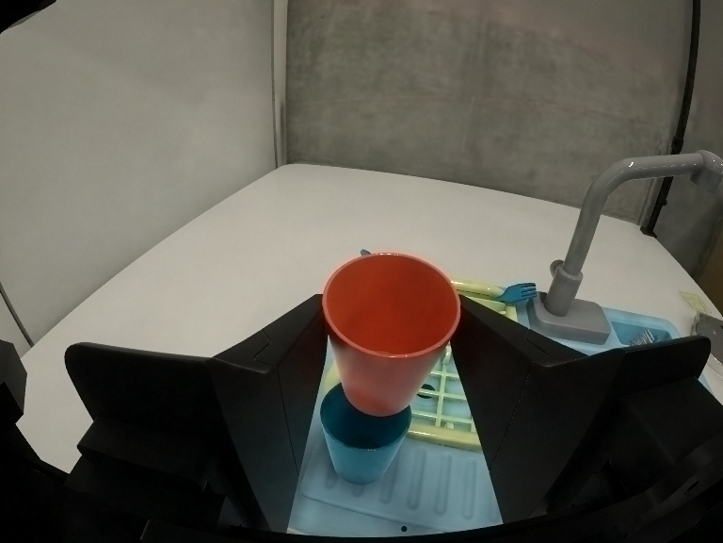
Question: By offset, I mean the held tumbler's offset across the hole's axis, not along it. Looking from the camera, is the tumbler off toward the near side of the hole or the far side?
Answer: Far side

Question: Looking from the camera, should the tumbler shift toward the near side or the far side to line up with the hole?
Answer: Near side

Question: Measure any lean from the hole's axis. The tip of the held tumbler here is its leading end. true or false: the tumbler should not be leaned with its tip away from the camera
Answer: true

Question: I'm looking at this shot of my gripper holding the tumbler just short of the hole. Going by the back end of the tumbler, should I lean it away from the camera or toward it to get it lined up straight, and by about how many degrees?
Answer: Away from the camera, 11°

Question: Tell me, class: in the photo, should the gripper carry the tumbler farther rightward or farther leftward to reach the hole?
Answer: It should carry it farther leftward.
